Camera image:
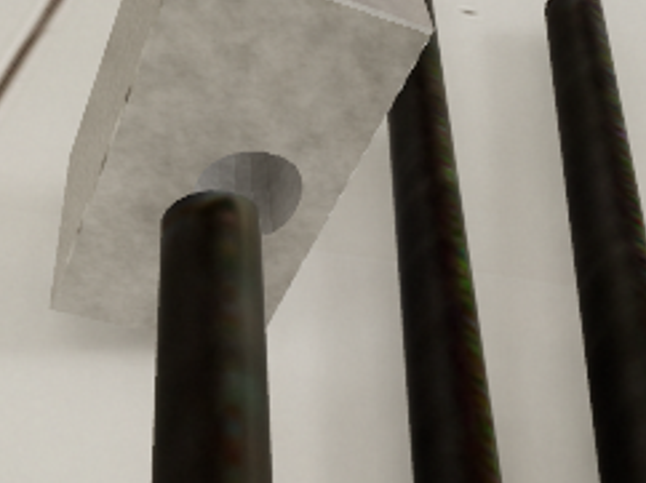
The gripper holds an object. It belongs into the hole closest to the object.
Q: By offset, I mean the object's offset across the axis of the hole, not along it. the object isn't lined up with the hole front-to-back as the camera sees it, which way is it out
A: forward, toward the camera
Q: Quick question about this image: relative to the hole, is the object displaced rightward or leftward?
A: It's displaced leftward.
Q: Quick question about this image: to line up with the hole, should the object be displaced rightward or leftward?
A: It should be displaced rightward.
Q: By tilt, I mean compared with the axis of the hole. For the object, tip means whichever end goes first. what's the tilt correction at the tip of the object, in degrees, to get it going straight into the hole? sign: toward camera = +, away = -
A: -5°
